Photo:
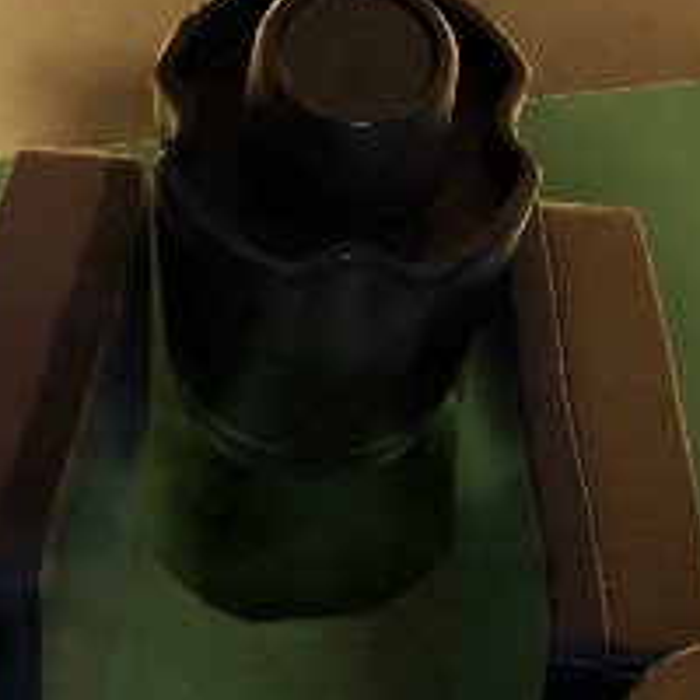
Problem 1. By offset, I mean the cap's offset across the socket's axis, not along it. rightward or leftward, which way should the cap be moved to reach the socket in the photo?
leftward

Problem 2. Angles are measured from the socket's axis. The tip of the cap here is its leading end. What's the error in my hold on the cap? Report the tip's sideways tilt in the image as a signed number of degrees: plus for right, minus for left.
-12°

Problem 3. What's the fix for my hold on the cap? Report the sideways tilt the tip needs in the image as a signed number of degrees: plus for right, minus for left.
12°

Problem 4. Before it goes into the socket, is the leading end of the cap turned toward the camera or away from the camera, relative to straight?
away

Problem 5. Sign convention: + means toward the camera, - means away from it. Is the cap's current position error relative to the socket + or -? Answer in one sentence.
The error is +.

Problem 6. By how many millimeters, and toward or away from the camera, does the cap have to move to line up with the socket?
1 mm away from the camera.

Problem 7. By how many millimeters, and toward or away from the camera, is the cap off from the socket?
1 mm toward the camera.
